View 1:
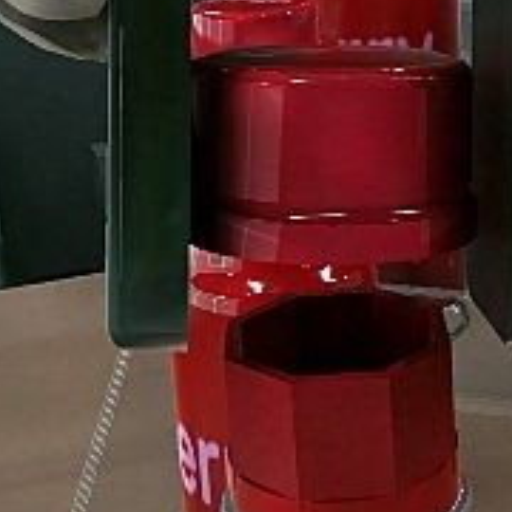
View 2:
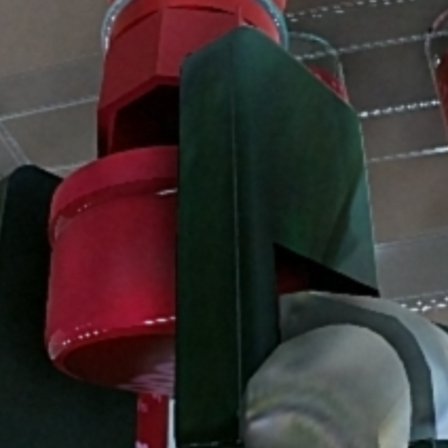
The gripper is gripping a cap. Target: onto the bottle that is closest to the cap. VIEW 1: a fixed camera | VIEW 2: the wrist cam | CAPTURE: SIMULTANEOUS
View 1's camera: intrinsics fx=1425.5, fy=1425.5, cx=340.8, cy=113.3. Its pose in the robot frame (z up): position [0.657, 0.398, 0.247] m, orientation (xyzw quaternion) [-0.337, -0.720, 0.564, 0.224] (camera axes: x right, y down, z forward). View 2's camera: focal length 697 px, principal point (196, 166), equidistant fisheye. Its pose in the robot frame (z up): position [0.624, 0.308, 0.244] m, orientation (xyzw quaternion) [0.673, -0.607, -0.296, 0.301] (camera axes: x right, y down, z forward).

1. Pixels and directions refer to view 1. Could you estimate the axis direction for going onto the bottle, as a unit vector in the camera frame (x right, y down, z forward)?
[0.06, 0.96, 0.26]

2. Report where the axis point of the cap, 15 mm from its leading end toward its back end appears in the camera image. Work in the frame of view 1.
(329, 80)

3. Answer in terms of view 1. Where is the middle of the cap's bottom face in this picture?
(328, 231)

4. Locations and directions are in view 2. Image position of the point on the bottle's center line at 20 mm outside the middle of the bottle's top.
(181, 289)

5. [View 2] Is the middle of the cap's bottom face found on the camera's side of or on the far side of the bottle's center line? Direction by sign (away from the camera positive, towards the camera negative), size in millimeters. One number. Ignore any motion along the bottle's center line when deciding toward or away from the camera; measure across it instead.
0

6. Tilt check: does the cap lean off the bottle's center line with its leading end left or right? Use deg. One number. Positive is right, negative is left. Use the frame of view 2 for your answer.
-2

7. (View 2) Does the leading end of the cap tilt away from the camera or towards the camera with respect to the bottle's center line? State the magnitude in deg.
Towards, 9 degrees

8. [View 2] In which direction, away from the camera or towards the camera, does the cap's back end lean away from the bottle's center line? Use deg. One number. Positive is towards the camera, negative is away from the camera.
-9

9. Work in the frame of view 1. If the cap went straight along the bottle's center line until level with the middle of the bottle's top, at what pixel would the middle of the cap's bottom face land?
(335, 333)

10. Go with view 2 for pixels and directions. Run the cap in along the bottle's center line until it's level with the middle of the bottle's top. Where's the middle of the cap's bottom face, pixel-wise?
(186, 143)

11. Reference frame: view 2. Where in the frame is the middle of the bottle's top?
(188, 145)

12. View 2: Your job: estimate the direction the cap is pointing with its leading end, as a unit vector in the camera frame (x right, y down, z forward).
[0.00, -0.85, 0.52]

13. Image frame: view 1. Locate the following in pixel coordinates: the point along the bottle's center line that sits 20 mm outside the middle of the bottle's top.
(323, 142)

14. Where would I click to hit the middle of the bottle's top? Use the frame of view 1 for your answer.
(336, 331)

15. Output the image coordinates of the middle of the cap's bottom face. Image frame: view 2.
(182, 217)
